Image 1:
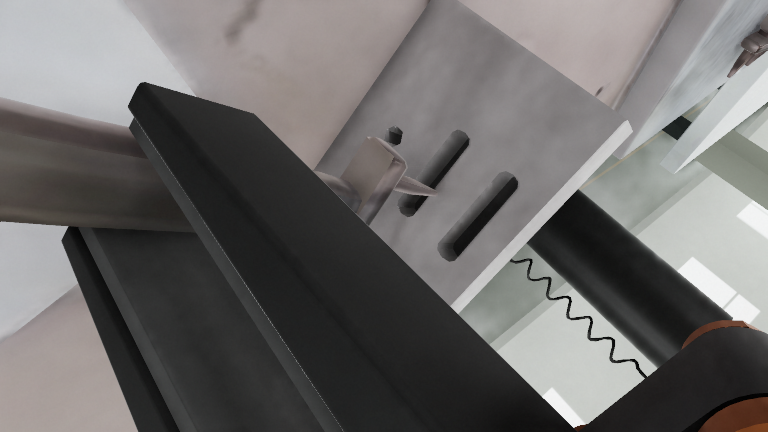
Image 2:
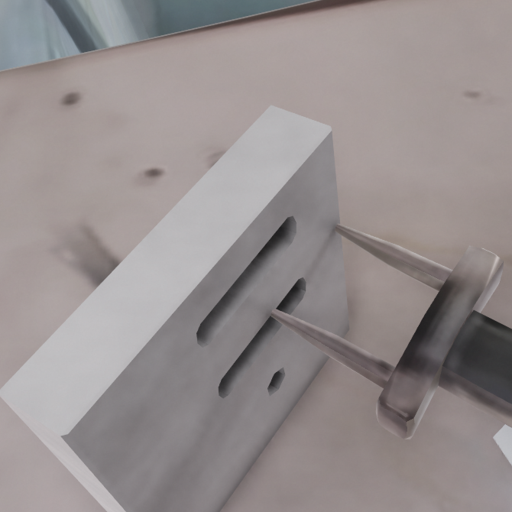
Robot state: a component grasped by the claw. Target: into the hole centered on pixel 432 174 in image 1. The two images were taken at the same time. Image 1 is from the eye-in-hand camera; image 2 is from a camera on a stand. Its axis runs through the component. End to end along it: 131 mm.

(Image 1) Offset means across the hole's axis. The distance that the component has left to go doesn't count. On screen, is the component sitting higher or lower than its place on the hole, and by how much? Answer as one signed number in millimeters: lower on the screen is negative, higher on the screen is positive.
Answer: -15.5 mm
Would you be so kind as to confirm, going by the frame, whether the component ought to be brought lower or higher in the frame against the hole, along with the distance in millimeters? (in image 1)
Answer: Higher, 15.5 mm
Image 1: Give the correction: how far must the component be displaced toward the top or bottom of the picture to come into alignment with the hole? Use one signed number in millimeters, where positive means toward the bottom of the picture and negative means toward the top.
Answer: -15.5 mm
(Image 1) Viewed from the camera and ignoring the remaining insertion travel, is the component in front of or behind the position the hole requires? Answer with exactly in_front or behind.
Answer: behind
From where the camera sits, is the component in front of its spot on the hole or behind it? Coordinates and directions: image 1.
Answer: behind
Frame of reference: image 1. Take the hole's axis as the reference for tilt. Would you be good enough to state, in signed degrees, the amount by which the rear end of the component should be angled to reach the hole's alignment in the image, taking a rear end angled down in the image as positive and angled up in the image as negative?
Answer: +2°
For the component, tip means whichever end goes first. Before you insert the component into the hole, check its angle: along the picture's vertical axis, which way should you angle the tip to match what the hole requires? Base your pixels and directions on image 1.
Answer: Up
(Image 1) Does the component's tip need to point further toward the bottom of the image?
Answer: No
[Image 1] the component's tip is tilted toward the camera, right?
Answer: yes
